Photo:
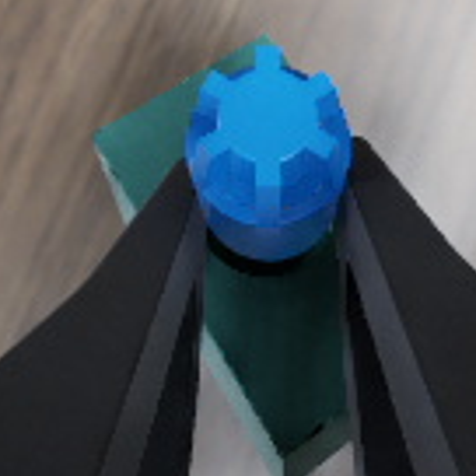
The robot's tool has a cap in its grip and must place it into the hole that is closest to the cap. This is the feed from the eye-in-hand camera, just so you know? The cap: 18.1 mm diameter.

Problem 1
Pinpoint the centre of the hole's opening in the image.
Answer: (265, 206)
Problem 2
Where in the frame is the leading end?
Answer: (268, 189)
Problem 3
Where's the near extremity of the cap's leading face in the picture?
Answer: (271, 261)
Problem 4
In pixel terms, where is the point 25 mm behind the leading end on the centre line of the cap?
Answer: (268, 125)
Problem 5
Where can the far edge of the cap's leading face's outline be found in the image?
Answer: (266, 121)
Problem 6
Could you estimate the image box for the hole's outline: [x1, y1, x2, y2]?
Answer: [197, 142, 334, 277]
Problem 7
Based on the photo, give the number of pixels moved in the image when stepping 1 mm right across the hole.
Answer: 7.1
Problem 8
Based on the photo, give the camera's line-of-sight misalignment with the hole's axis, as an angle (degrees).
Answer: 20.5°
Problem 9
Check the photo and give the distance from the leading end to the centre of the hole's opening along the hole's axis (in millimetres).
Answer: 13 mm
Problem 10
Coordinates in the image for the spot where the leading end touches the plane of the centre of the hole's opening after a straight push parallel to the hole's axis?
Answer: (269, 224)
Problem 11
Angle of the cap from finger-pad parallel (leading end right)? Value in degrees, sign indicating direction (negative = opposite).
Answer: 0.1
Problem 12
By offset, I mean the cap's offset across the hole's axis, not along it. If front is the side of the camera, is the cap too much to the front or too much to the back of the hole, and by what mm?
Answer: Too much to the front, 3 mm.
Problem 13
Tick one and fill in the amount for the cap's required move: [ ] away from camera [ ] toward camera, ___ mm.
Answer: Away from camera, 3 mm
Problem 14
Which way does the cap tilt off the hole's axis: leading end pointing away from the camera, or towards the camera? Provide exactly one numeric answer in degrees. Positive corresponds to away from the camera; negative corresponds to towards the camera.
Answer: 6.7
